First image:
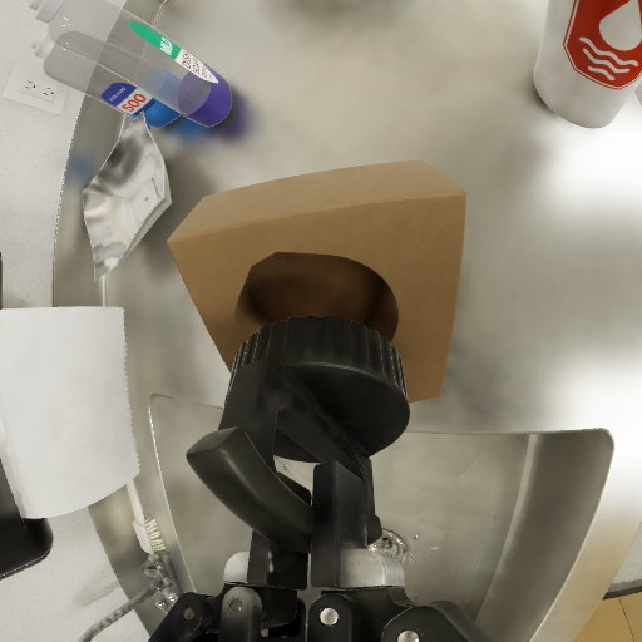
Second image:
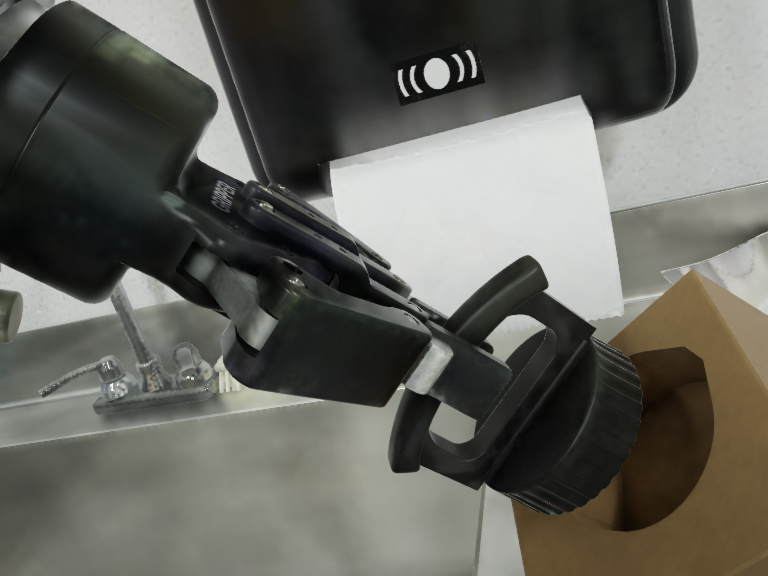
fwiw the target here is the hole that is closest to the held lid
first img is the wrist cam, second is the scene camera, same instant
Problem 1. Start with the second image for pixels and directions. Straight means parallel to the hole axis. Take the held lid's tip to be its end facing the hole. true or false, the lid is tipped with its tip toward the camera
true
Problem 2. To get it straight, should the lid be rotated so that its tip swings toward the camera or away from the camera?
Away from the camera
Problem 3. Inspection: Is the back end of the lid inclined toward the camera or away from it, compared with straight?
The back end is inclined 2.5° away from the camera.
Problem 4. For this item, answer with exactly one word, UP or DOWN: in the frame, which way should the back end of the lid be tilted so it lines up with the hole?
DOWN
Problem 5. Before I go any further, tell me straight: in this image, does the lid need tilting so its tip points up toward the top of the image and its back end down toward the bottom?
Yes
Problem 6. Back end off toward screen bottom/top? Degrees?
Toward screen top, 3.2°
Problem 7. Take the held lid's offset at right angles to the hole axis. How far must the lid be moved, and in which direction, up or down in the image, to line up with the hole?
6.4 mm up
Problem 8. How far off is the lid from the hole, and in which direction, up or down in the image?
6.4 mm down
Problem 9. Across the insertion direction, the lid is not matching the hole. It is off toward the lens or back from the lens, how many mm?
Back from the lens, 7.0 mm.
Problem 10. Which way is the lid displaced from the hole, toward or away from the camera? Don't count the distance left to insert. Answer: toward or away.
away
